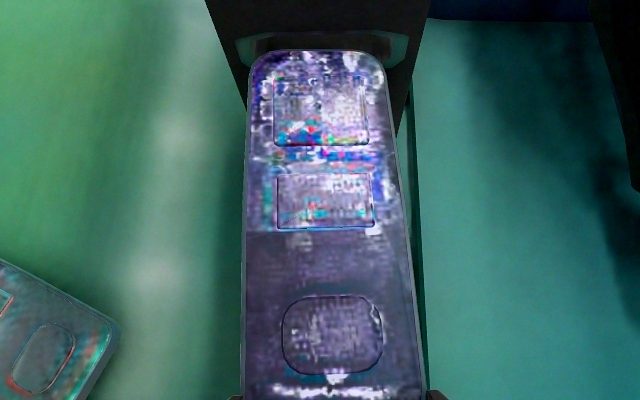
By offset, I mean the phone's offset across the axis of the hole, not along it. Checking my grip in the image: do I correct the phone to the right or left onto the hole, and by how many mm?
Right, 2 mm
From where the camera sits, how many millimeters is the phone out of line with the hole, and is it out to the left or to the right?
2 mm, to the left
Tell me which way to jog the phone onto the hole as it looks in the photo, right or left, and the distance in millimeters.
Right, 2 millimeters
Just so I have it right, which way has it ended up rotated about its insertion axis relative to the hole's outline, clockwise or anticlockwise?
Clockwise
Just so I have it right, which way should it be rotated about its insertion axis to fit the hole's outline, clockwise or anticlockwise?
Anticlockwise
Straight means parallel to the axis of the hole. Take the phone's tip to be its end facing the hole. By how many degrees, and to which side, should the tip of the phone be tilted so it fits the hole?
3° to the right
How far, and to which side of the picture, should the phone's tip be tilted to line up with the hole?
3° to the right
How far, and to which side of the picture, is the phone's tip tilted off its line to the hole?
3° to the left
